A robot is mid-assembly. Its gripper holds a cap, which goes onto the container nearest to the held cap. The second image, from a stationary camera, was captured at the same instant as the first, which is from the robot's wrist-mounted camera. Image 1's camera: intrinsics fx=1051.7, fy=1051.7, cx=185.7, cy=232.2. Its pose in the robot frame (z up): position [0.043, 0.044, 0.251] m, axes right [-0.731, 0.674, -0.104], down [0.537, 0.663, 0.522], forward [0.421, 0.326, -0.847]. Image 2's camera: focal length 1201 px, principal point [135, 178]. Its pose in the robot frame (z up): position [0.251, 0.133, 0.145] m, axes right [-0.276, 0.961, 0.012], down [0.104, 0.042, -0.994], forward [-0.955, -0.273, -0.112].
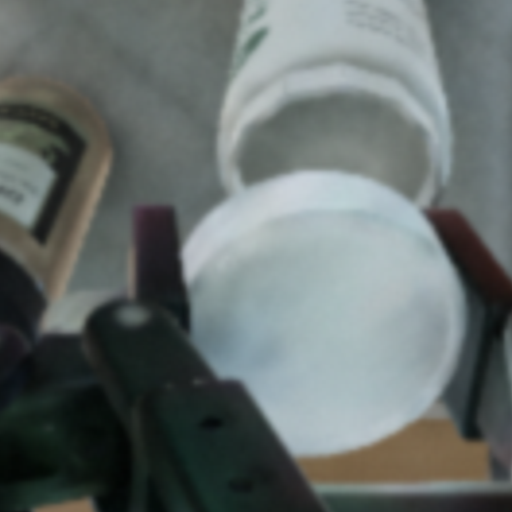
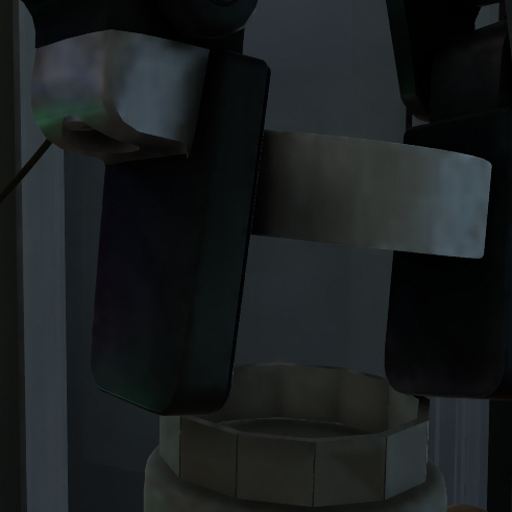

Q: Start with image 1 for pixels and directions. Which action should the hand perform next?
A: Tilt the cap's tail end 9° left and 3° away from the camera, pivoting on its leading end. Shift the cap 3.9 mm right and 6.5 mm toward the camera. Then push it straight on.
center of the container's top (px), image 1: [332, 185]
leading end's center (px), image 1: [308, 296]
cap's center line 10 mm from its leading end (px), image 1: [319, 333]
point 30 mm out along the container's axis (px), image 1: [335, 288]
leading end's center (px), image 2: [311, 239]
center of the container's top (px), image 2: [294, 397]
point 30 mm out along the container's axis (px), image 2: [300, 175]
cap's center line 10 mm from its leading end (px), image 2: [319, 161]
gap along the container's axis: 22.7 mm
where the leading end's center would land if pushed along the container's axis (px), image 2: [306, 414]
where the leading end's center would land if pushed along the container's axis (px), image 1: [309, 219]
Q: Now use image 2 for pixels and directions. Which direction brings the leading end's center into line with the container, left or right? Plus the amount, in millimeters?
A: left, 1.7 mm
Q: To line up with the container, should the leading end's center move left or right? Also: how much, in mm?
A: left, 1.7 mm
